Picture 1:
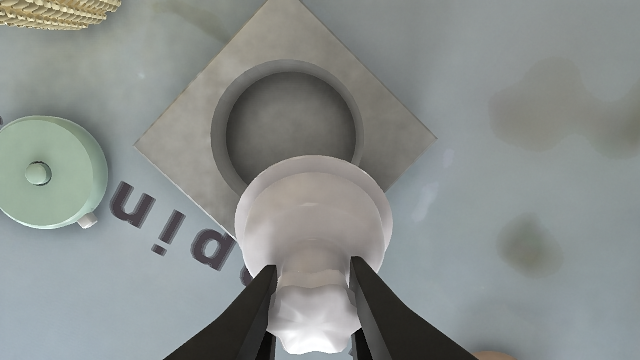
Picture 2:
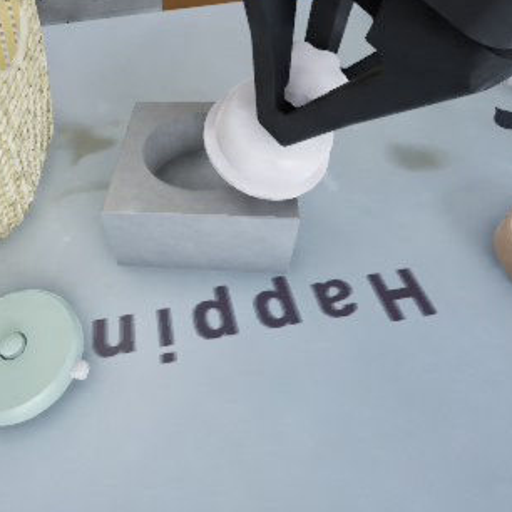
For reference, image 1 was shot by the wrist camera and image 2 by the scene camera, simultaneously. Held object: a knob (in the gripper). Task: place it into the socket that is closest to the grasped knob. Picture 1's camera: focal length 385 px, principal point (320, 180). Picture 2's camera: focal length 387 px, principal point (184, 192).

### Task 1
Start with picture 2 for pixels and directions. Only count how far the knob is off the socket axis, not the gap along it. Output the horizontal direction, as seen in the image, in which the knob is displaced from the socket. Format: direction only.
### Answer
right
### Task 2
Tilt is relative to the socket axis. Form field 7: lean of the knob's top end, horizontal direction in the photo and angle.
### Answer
Right, 14.3°
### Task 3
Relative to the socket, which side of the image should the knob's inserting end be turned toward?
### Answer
Right
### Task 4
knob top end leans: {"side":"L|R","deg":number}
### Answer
{"side":"R","deg":14.3}
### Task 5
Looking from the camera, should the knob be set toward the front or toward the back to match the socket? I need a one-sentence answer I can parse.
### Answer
It should be set toward the back.
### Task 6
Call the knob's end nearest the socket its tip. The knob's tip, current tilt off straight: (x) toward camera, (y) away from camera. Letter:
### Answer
y
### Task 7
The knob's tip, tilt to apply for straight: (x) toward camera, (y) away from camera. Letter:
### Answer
x
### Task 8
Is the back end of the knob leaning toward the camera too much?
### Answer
Yes
